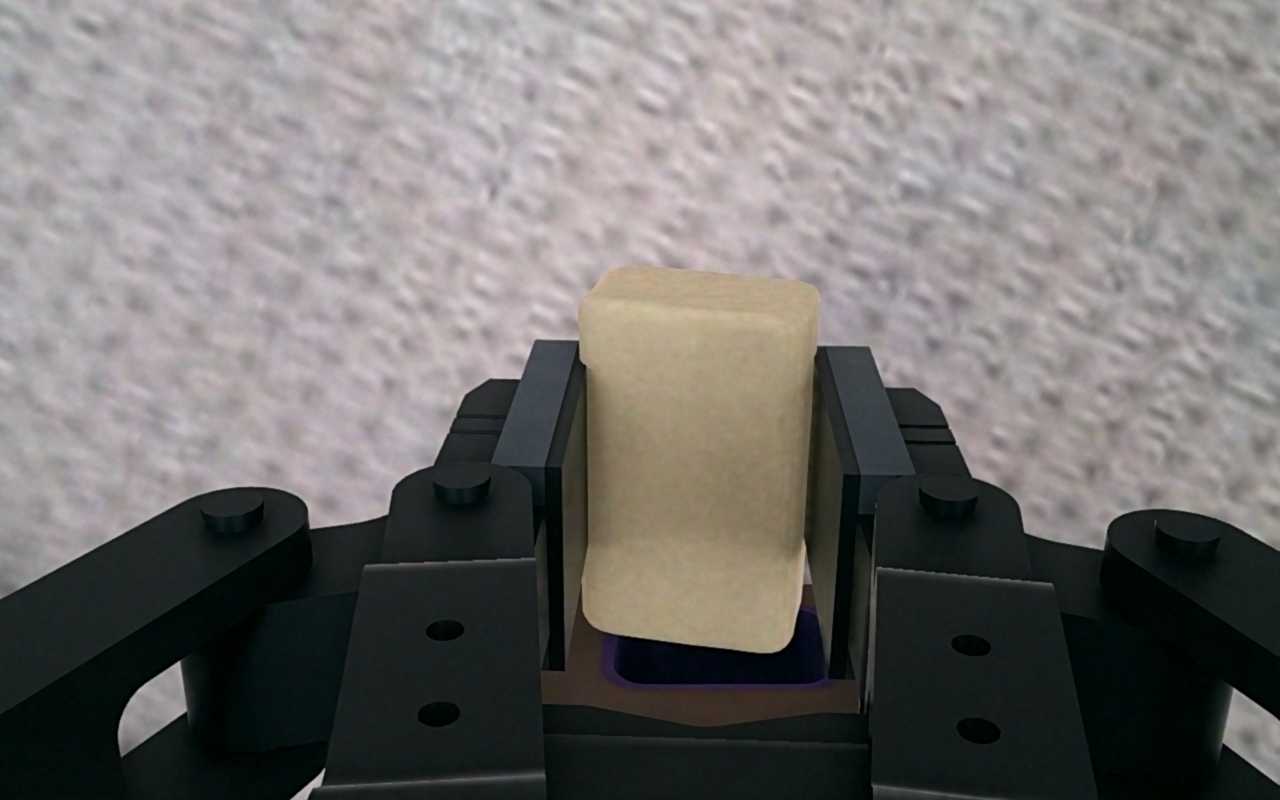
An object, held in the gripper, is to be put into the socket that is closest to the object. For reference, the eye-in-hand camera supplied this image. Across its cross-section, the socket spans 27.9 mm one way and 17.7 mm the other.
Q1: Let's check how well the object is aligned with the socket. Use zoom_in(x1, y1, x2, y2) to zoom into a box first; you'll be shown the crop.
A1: zoom_in(350, 120, 1030, 800)
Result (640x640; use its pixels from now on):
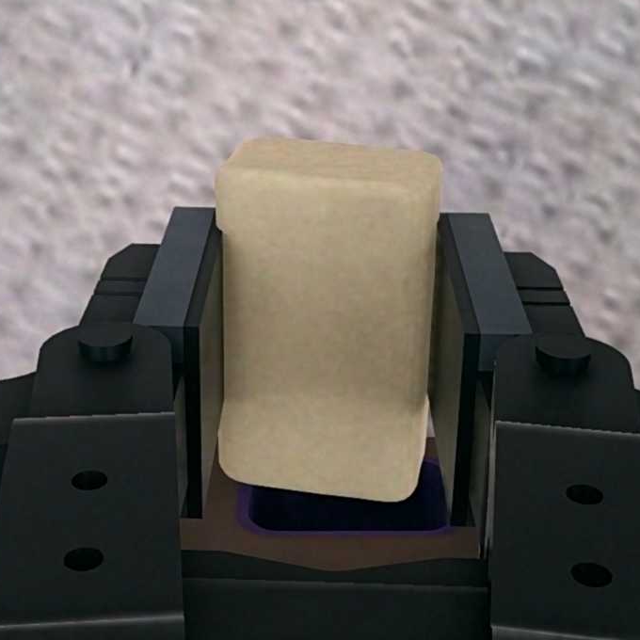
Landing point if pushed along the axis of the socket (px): (322, 531)

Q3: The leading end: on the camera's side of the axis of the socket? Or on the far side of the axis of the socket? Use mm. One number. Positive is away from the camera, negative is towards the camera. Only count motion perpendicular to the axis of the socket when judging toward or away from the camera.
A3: -8.9

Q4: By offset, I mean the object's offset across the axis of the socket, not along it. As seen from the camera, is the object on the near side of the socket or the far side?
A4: near

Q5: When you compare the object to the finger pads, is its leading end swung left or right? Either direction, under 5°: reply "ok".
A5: ok
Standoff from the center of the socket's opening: 10.1 mm
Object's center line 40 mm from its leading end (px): (329, 172)
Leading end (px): (322, 465)

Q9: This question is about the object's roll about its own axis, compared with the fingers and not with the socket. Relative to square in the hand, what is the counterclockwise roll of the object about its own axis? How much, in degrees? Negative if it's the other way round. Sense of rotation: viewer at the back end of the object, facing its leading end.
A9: -11
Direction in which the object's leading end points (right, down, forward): [-0.01, 0.92, 0.40]

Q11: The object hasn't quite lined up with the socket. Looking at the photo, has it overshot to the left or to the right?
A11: It has overshot to the left.

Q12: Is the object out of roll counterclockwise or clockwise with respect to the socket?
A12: Clockwise

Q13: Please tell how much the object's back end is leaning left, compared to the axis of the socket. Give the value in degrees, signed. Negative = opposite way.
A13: -1

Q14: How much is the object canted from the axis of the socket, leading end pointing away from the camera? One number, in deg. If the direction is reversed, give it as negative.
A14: 1
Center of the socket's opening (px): (350, 494)
